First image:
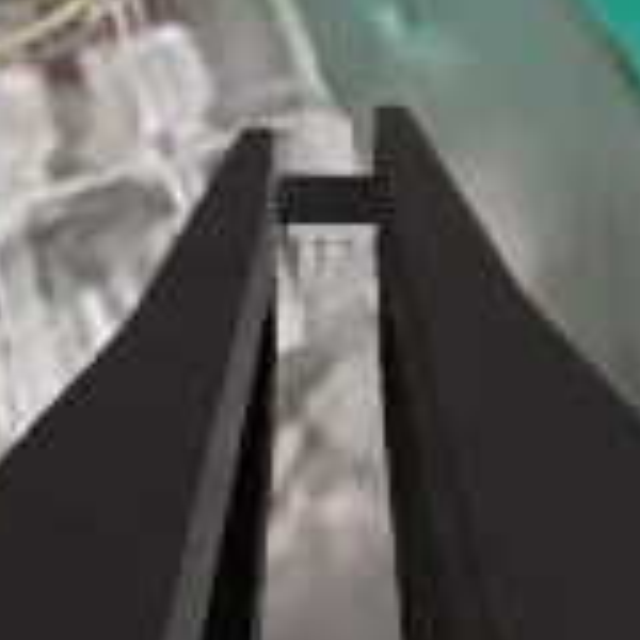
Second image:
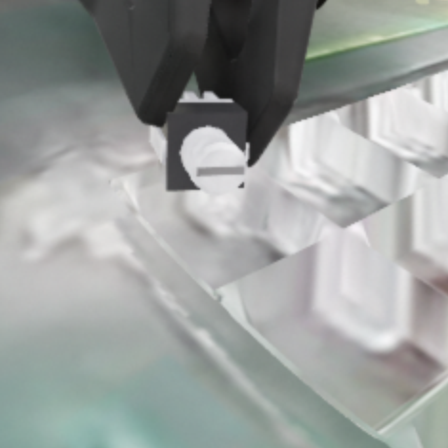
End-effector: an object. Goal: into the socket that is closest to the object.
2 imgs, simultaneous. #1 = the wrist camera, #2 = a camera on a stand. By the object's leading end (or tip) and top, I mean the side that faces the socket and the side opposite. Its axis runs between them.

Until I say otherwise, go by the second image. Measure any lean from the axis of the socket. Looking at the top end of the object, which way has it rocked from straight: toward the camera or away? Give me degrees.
Away from the camera, 11°
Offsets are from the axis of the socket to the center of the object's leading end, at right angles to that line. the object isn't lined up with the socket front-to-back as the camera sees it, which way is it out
back, away from the camera
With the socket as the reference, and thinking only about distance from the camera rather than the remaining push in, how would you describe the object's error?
Further from the camera than the target
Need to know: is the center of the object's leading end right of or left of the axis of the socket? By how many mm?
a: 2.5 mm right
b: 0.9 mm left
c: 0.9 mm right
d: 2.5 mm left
d
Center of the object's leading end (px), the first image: (311, 218)
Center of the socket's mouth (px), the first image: (285, 207)
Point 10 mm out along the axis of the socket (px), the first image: (311, 168)
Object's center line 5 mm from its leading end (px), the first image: (323, 208)
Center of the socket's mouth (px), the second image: (221, 208)
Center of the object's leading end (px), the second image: (201, 182)
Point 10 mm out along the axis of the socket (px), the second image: (222, 137)
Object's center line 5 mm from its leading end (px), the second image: (202, 144)
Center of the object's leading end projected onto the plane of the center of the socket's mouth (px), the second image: (201, 200)
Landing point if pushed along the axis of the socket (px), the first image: (304, 228)
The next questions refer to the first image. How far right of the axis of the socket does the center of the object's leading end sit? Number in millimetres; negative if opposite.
2.2
